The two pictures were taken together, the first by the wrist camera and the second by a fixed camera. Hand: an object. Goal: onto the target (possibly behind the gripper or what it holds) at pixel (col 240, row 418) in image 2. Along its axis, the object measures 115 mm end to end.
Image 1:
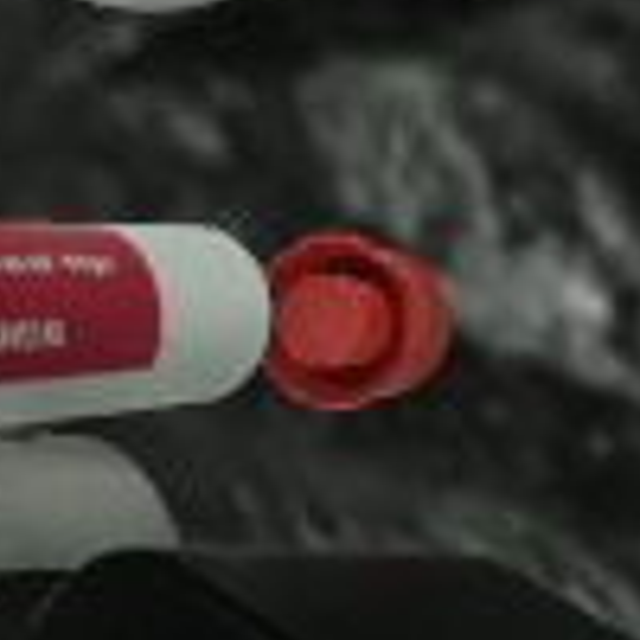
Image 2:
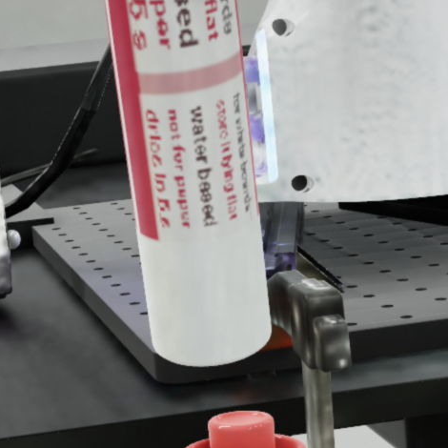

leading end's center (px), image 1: (201,313)
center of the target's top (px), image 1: (319,320)
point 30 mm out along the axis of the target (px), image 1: (229,318)
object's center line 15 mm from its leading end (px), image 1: (110,318)
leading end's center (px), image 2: (212,340)
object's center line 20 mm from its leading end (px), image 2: (196,210)
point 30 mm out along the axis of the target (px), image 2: (225,216)
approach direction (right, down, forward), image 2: [0.08, 0.99, 0.15]
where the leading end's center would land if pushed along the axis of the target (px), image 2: (219,433)
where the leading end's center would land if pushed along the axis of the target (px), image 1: (243,314)

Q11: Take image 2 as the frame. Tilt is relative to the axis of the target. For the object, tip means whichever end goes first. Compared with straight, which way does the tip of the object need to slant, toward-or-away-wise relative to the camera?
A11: Toward the camera

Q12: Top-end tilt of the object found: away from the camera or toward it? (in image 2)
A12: The top end is tilted 14° toward the camera.

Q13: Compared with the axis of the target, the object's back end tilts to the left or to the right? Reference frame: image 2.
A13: left

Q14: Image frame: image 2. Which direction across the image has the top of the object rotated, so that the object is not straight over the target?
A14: Left

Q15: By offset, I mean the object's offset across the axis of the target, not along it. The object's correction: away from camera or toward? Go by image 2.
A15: Away from the camera.

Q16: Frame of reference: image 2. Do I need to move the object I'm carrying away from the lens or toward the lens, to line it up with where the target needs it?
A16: I need to move it away from the lens.

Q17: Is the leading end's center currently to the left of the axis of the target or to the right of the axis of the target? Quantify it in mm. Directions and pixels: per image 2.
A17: 3 mm left

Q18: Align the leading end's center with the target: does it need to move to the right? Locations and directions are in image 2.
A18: yes

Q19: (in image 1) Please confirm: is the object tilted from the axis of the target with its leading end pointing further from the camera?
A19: no

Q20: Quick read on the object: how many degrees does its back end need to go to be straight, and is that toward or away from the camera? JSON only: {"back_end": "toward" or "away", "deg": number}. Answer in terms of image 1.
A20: {"back_end": "toward", "deg": 14}

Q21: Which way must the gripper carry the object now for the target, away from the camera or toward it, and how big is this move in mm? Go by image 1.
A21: Toward the camera, 8 mm.

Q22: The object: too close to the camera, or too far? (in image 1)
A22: Too far
